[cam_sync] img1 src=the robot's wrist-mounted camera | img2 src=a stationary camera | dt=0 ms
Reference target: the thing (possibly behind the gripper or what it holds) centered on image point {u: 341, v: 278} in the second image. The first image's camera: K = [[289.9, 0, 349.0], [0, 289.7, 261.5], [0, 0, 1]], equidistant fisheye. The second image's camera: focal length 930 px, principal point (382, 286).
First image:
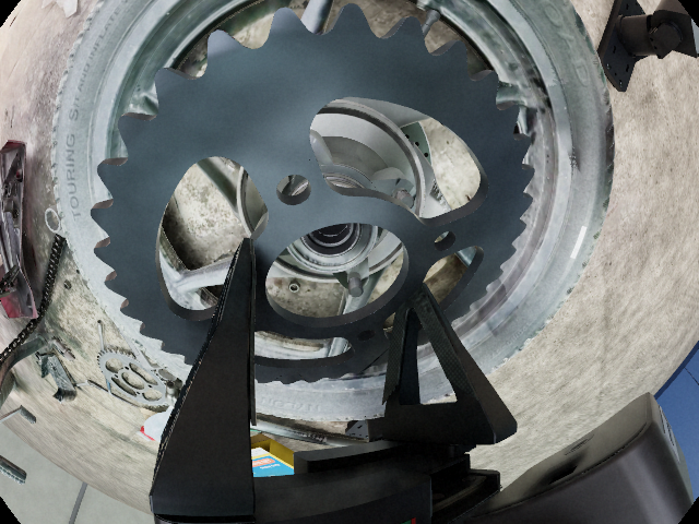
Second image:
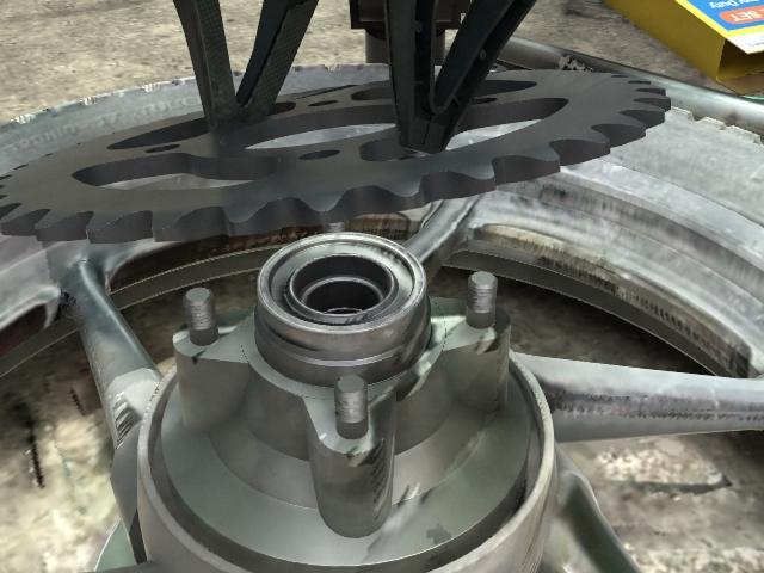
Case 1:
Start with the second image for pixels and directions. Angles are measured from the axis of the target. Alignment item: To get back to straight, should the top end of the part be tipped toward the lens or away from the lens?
The top end should be tipped 18° toward the lens.
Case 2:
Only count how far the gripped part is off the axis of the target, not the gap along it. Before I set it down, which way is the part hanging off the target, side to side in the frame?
Left
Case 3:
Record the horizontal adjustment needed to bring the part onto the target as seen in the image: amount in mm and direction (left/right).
3 mm right
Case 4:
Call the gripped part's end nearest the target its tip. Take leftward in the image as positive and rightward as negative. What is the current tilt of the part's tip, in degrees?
-7°
